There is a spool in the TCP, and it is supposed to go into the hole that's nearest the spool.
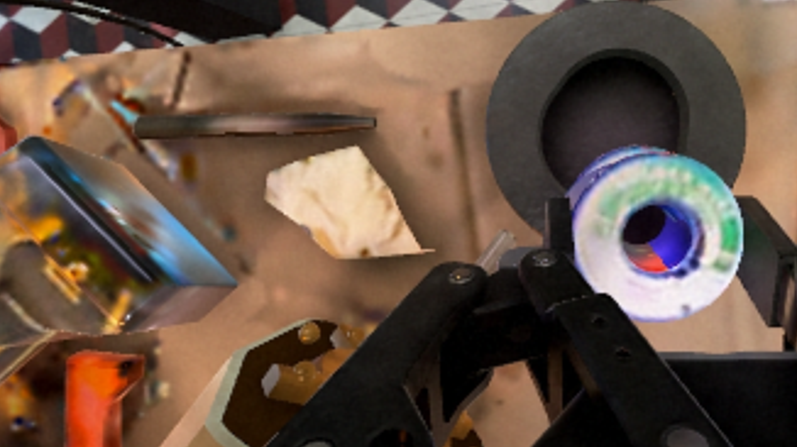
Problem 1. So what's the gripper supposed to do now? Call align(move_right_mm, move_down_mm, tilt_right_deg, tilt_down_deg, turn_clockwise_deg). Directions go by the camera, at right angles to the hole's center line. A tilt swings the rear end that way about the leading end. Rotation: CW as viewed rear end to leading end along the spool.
align(-5.9, -35.0, -5, -4, 0)

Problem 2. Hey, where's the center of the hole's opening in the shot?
x=613, y=129

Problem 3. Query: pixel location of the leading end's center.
x=632, y=228

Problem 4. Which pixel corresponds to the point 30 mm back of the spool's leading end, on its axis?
x=649, y=252

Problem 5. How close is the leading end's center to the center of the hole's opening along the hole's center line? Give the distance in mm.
Hard to tell from nearly end-on: probably 0 to 20 mm. A side view would help.

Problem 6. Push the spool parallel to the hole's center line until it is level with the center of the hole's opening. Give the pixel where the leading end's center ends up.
x=630, y=224

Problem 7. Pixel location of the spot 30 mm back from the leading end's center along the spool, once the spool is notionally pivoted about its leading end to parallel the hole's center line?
x=640, y=244

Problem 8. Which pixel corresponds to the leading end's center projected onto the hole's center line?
x=615, y=128
